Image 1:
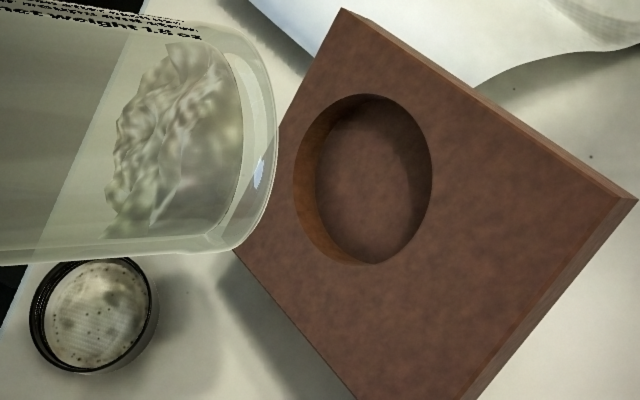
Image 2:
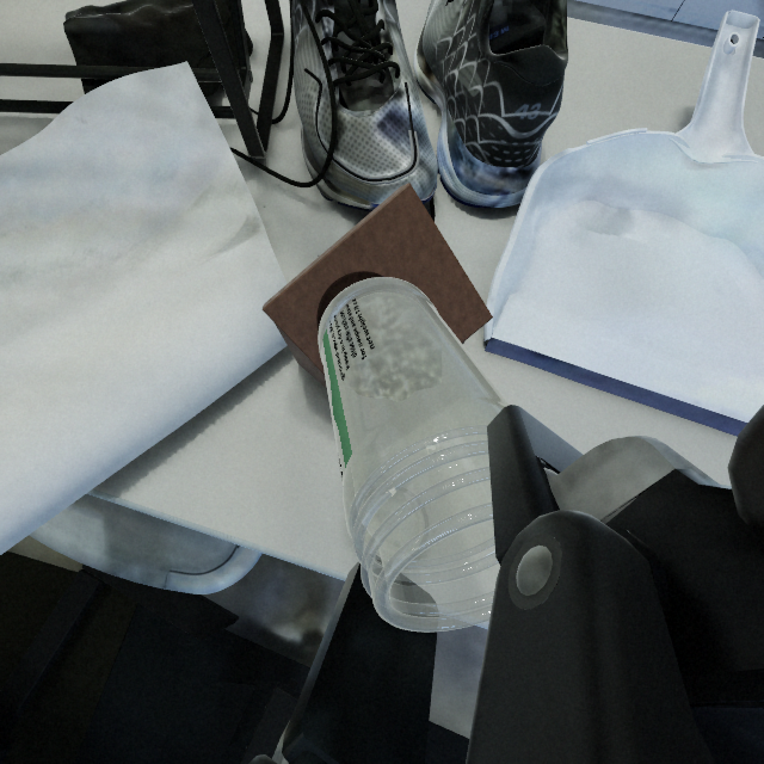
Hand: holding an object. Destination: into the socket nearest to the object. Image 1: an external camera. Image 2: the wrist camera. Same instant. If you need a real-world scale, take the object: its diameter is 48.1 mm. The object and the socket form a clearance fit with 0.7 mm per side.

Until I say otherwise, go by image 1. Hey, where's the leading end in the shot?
[222, 140]

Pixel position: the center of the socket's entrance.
[356, 179]

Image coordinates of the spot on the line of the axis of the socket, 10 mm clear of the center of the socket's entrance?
[334, 177]

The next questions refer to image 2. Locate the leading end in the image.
[378, 333]

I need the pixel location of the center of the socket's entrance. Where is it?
[363, 319]

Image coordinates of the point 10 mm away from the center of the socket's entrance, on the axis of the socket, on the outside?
[367, 323]

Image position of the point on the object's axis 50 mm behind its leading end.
[412, 412]

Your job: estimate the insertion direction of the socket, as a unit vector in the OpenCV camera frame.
[-0.23, -0.35, 0.91]

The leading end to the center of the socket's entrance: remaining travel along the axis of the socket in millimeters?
53.6 mm

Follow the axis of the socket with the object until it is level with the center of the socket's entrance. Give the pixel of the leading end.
[355, 310]

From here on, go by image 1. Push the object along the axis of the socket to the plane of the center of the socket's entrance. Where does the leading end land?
[367, 160]

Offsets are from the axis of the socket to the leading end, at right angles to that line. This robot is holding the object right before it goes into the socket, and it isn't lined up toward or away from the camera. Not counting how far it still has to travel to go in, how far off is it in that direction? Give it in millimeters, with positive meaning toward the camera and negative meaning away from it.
+3.1 mm

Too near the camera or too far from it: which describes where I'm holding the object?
Too near the camera.

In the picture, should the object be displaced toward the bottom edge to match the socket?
Yes

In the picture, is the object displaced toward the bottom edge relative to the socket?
No

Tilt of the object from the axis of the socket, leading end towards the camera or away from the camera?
towards

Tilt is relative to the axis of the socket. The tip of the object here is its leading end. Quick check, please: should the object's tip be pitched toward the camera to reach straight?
No

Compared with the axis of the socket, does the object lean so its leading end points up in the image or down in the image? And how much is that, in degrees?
up, 4°

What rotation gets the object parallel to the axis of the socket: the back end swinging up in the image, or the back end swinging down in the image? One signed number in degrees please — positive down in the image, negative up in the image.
-4
